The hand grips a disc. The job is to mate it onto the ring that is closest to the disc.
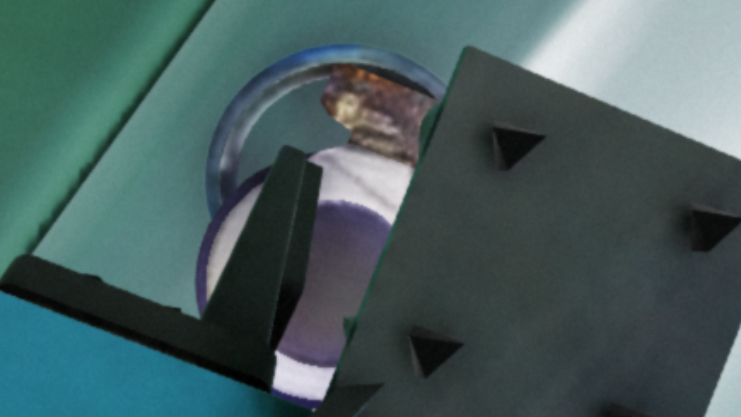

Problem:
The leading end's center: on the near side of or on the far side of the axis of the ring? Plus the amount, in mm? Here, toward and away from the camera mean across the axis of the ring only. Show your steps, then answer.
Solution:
Leading end at (344, 242), ring at (345, 187)
Gap along the axis ≈ 15.8 mm
Pushed straight on, it lands at (342, 209)
Its miss has a component of 21.9 px to the far side
Scale that way ≈ 5.36 px/mm
Offset = 21.9 / 5.36 = 4.1 mm
Final answer: Far side, 4.1 mm
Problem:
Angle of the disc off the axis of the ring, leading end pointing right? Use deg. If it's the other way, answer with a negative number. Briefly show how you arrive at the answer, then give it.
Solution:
Leading end at (344, 242)
10 mm back along its center line: (347, 258)
If it were straight, that would be at (346, 266)
The difference has a component of 1.3 px right
At about 6.44 px/mm, that's 1.3 / 6.44 = 0.2 mm
Its rear end leans asin(0.2 / 10) = 1° that way, so its leading end points left
Final answer: -1
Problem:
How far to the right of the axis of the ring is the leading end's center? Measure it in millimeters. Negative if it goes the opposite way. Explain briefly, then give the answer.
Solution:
Leading end at (344, 242), ring at (345, 187)
Gap along the axis ≈ 15.8 mm
Pushed straight on, it lands at (342, 209)
Its miss has a component of 4.9 px left
Scale that way ≈ 5.69 px/mm
Offset = 4.9 / 5.69 = 0.9 mm
Final answer: -0.9
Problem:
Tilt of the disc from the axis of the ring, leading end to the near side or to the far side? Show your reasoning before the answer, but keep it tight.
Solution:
If it were straight, the disc would be seen about 22° from end-on
It's seen about 14° from end-on
Its rear end leans 22 - 14 = 8° to the near side, so its leading end points to the far side
Final answer: Far side
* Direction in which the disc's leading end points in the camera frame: [-0.02, -0.22, 0.98]
